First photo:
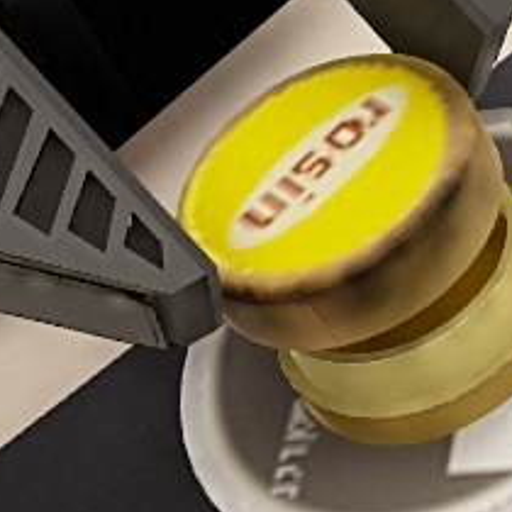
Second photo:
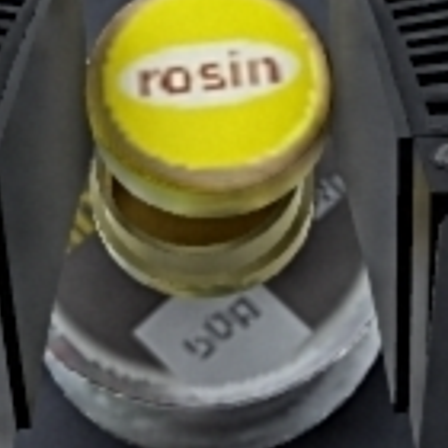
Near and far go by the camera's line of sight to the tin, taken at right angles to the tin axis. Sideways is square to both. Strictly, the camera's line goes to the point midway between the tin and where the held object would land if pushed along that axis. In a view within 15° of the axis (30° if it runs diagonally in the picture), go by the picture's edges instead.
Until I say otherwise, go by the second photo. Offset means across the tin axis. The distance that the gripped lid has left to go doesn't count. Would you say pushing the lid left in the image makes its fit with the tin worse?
No
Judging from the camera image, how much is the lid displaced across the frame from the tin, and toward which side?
2.4 mm toward the right
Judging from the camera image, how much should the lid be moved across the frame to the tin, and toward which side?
2.4 mm toward the left
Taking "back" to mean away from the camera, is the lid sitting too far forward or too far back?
too far back
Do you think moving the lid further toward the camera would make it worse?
No
